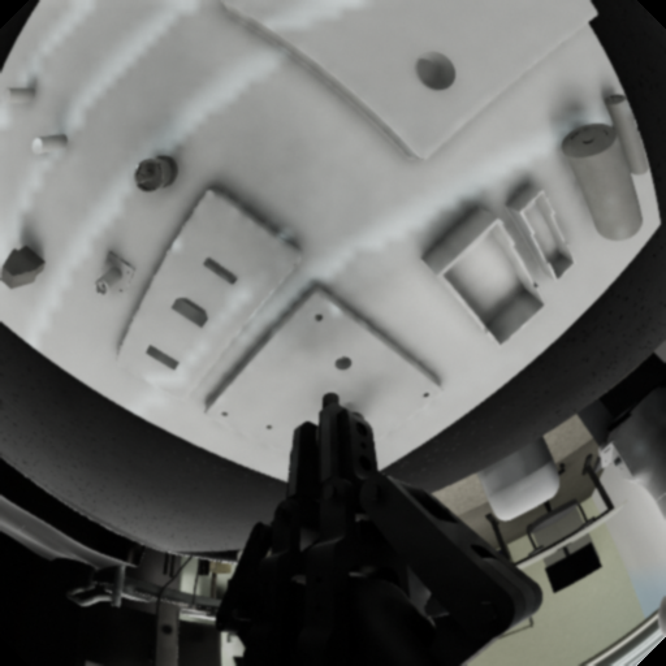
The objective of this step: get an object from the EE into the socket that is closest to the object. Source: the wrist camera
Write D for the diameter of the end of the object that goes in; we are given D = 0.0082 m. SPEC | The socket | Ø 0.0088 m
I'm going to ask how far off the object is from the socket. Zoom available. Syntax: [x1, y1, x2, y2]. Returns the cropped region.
[250, 310, 390, 450]
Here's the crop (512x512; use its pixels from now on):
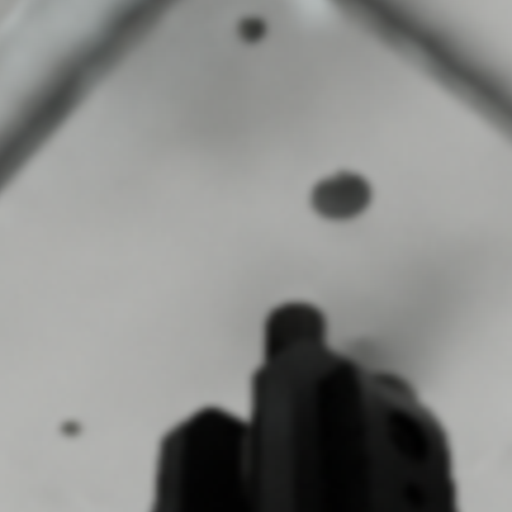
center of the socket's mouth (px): (341, 196)
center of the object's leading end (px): (295, 320)
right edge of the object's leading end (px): (325, 318)
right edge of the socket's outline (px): (371, 191)
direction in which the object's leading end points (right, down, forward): [0.00, -0.58, 0.81]
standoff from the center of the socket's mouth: 19.0 mm
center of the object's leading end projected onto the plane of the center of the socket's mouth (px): (283, 229)
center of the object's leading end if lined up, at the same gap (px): (358, 286)
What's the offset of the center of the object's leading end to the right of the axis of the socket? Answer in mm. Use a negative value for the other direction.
-9.2
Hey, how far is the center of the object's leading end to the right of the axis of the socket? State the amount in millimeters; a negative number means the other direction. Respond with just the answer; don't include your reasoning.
-9.2
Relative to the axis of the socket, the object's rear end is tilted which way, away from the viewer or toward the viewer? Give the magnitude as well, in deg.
Hard to tell from this view: probably between 6° toward and 25° away. A closer look or another angle would help.
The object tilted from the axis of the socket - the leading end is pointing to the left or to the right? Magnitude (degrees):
Can't tell exactly from this view: somewhere between 6° left and 25° right. I'd look again from closer, or from another side.
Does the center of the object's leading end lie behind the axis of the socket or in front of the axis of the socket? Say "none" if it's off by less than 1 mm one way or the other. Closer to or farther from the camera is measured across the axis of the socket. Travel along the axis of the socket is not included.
behind
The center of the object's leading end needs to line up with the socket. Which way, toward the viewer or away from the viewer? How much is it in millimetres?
toward, 4.7 mm
